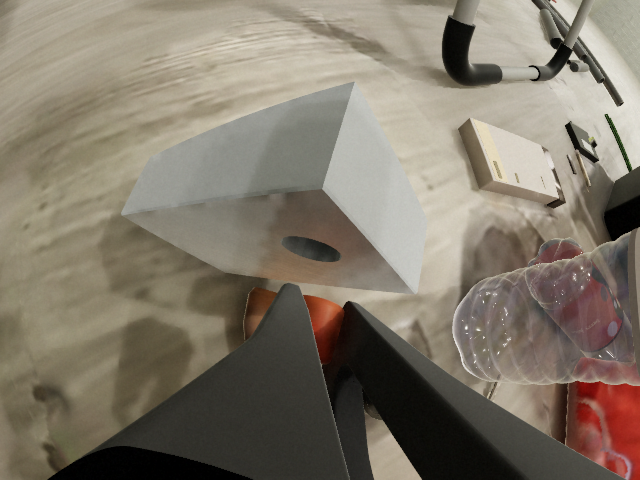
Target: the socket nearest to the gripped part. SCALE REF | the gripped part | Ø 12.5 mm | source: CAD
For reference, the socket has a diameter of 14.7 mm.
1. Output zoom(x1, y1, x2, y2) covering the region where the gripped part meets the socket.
zoom(250, 190, 430, 370)
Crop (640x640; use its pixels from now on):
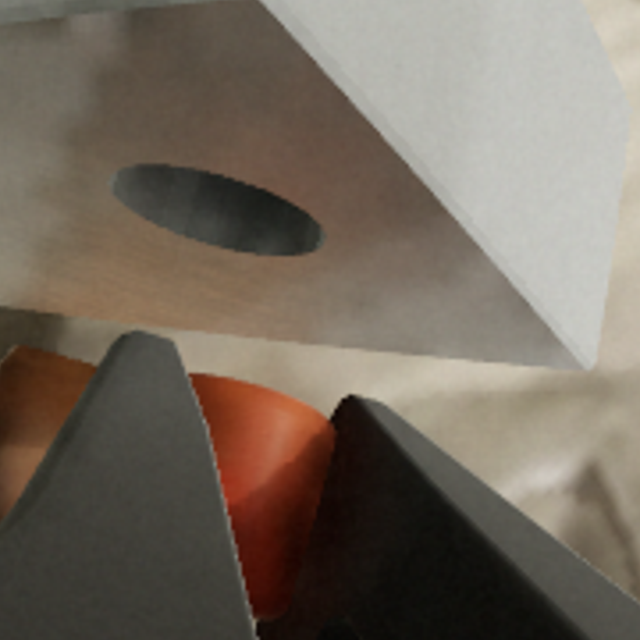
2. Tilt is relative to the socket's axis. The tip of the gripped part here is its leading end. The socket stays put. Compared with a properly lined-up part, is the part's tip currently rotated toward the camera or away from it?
The tip is rotated 4° away from the camera.
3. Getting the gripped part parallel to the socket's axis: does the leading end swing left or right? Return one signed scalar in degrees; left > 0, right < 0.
0
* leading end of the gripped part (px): [245, 401]
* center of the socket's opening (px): [216, 213]
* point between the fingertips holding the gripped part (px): [223, 441]
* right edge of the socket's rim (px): [325, 243]
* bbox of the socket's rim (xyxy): [108, 164, 325, 256]
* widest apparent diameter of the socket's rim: 225 px
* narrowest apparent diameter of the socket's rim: 71 px
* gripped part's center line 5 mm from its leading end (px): [225, 474]
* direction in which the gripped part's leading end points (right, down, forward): [0.25, -0.87, 0.42]
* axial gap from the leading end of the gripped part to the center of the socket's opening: 11.2 mm
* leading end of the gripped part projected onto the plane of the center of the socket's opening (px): [287, 242]
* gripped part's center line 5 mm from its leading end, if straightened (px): [225, 475]
